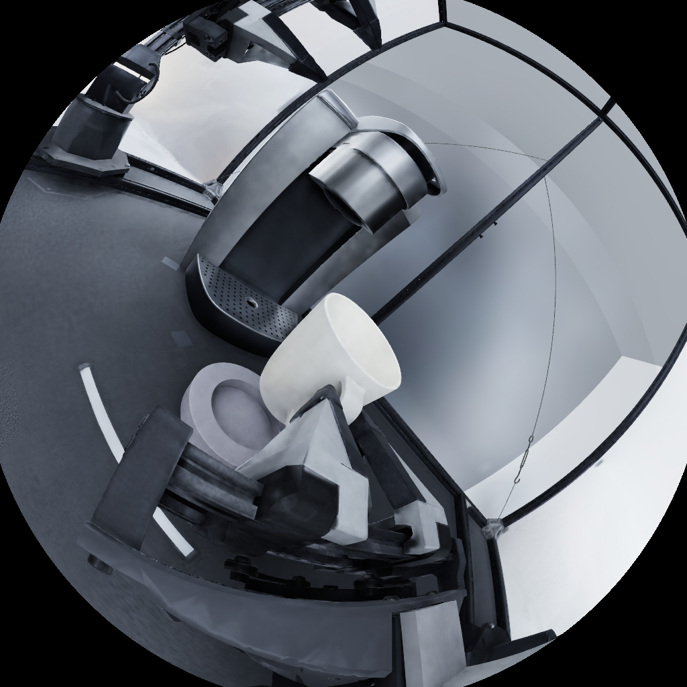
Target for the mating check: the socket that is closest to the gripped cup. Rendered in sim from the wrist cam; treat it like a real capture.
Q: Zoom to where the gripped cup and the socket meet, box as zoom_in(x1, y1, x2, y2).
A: zoom_in(170, 240, 390, 460)
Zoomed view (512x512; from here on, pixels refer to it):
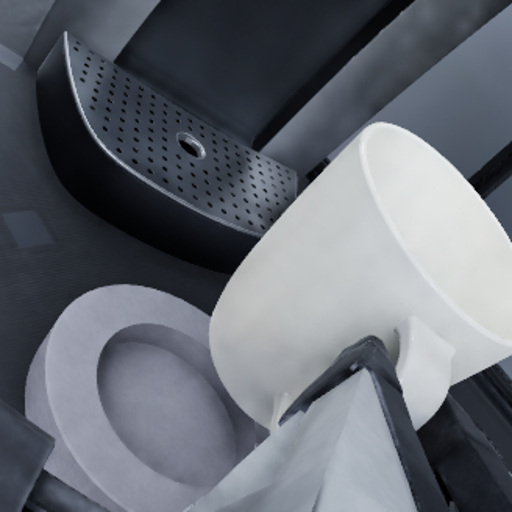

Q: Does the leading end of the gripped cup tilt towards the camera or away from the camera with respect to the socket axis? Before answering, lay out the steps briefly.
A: Leading end at [275, 362]
50 mm back along its center line: [371, 292]
If it were straight, that would be at [370, 279]
The difference has a component of 6.9 px towards the camera
At about 1.21 px/mm, that's 6.9 / 1.21 = 5.7 mm
Its rear end leans asin(5.7 / 50) = 7° that way, so its leading end points away from the camera
So: Away

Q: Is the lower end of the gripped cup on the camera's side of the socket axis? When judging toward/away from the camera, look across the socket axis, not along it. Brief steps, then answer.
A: Leading end at [275, 362], socket at [180, 400]
Gap along the axis ≈ 33.1 mm
Pushed straight in, it lands at [225, 407]
Its miss has a component of 28.8 px away from the camera
Scale that way ≈ 1.73 px/mm
Offset = 28.8 / 1.73 = 16.6 mm
So: No

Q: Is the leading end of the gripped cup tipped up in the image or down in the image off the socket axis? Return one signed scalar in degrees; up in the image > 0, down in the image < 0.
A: 4

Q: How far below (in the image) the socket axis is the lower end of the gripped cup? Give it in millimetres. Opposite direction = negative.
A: 13.2

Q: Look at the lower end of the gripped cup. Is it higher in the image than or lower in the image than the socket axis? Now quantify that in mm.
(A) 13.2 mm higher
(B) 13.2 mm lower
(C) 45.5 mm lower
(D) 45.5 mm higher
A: B
